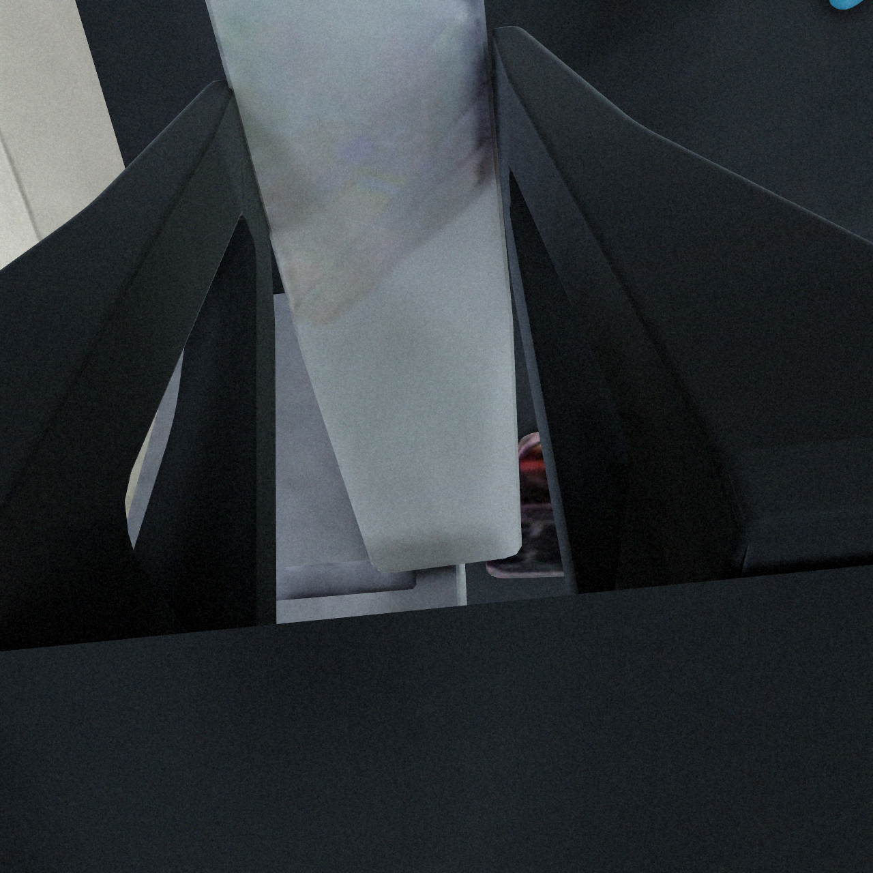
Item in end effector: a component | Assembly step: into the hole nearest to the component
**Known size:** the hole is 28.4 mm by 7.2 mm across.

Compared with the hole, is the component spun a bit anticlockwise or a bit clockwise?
anticlockwise
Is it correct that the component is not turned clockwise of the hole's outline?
Yes
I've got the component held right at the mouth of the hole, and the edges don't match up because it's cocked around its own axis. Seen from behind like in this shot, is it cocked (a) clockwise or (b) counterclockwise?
b
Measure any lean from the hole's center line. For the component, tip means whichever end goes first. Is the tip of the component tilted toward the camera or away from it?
away
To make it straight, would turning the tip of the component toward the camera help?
Yes
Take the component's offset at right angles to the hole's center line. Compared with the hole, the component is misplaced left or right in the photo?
Right
